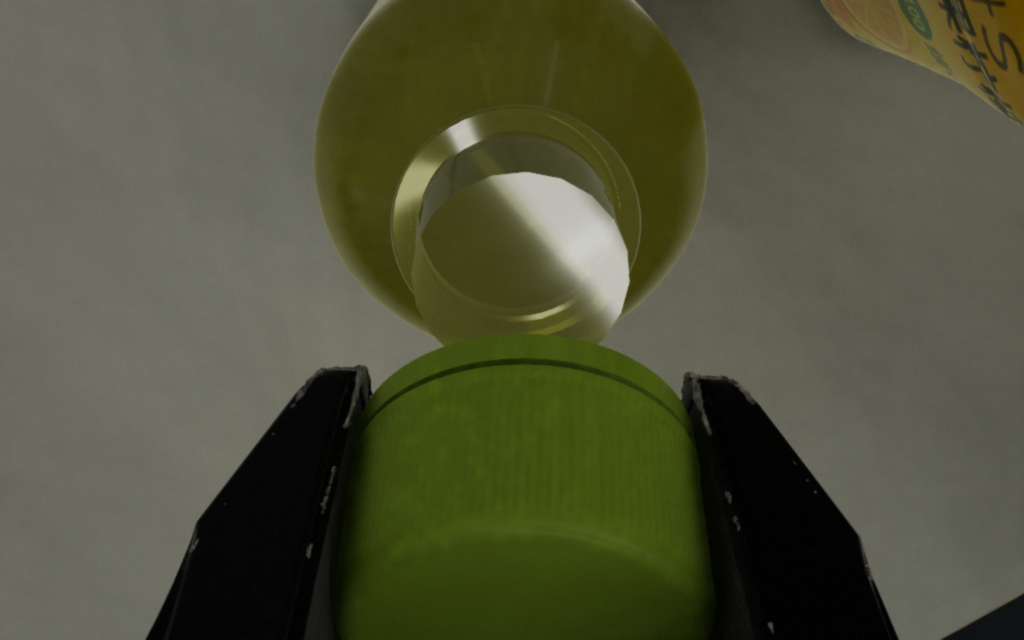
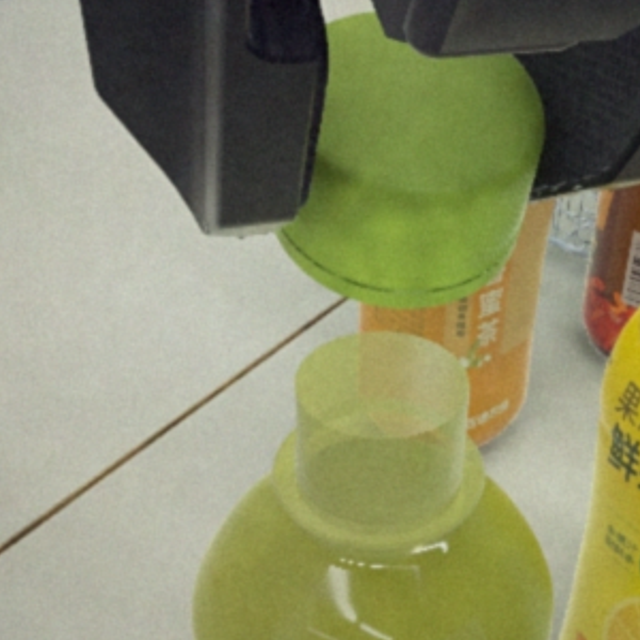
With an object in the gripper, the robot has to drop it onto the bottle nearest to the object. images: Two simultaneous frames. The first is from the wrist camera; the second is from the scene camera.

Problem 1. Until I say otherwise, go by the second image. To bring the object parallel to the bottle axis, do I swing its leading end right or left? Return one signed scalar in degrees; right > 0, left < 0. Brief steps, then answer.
Leading end at (396, 211)
10 mm back along its center line: (405, 150)
If it were straight, that would be at (398, 133)
The difference has a component of 6.7 px right
At about 8.99 px/mm, that's 6.7 / 8.99 = 0.7 mm
Its back end leans asin(0.7 / 10) = 4° that way, so its leading end points left
Final answer: 4
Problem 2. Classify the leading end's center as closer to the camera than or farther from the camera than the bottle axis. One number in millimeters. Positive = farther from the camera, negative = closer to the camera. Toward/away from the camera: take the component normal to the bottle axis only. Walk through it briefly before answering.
The second image: leading end at (396, 211), bottle at (383, 381)
The first image: leading end at (524, 450), bottle at (521, 278)
Let g be the gap along the axis, d the offset away from the second image's camera, and s the offset to the right in the second image
s ≈ 1.0 mm
In the second image it looks 20.1 mm out along the axis: 0.79 g + 0.62 d = 20.1
In the first image it looks 15.0 mm out along the axis: 0.37 g - 0.86 d + 0.36 s = 15.0
Solving: g = 29.0 mm, d = -4.5 mm
Final answer: -4.5
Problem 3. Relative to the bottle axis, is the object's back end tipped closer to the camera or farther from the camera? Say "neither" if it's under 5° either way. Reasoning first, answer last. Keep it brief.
If it were straight, the object would be seen about 61° from end-on
It's seen about 42° from end-on
Its back end leans 61 - 42 = 19° closer to the camera, so its leading end points farther from the camera
Final answer: Closer
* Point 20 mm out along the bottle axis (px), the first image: (527, 357)
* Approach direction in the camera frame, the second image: [-0.08, 0.80, 0.60]
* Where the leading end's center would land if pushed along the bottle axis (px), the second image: (389, 401)
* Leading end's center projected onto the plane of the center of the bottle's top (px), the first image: (516, 316)
